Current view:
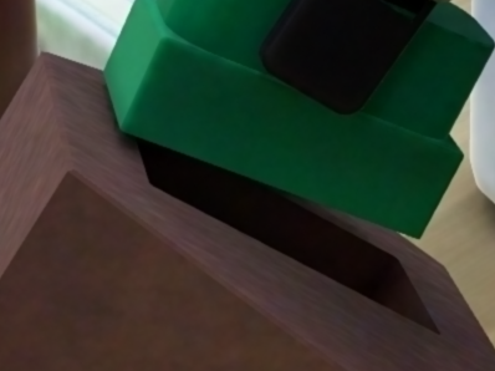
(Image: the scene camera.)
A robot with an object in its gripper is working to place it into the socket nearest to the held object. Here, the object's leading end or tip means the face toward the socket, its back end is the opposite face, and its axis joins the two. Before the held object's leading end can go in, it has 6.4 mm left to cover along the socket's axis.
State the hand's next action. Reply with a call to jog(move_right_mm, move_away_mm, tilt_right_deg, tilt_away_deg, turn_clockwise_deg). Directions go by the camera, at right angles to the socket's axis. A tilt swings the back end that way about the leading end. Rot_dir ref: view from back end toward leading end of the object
jog(11.1, -9.1, 7, 3, 0)

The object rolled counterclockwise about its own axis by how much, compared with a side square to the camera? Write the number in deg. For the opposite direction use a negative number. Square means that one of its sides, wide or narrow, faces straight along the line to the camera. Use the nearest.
20
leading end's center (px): (260, 154)
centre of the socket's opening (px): (283, 224)
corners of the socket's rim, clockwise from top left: (127, 113), (397, 257), (441, 336), (149, 184)
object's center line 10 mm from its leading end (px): (282, 109)
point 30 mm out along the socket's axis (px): (372, 94)
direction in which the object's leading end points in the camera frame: [-0.42, 0.83, 0.36]
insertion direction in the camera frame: [-0.54, 0.79, 0.31]
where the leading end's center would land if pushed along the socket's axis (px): (242, 181)
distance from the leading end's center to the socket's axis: 1.4 cm
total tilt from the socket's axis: 8°
